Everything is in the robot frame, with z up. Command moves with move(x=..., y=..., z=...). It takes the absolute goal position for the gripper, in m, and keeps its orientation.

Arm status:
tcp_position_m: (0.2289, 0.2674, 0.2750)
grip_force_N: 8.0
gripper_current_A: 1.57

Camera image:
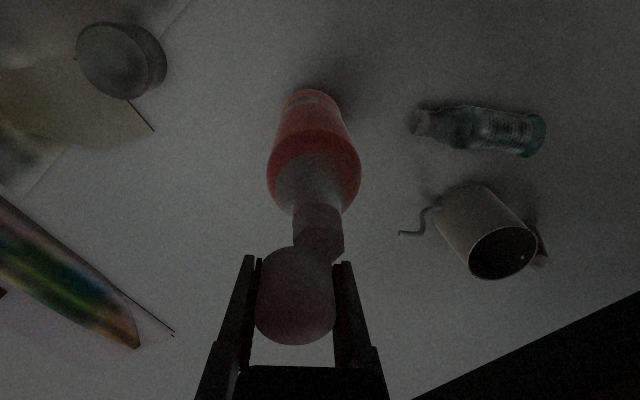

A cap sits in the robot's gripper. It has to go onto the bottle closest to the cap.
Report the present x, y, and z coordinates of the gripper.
(0.2289, 0.2674, 0.2750)
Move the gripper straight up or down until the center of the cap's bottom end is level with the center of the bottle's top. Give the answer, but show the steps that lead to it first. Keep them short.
Now at (0.2289, 0.2674, 0.2750)
Move by (0.0000, 0.0000, -0.0137)
x: 0.2289 + 0.0000 = 0.2289
y: 0.2674 + 0.0000 = 0.2674
z: 0.2750 - 0.0137 = 0.2613
=> move(x=0.2289, y=0.2674, z=0.2613)
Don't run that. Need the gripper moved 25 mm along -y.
move(x=0.2289, y=0.2424, z=0.2750)
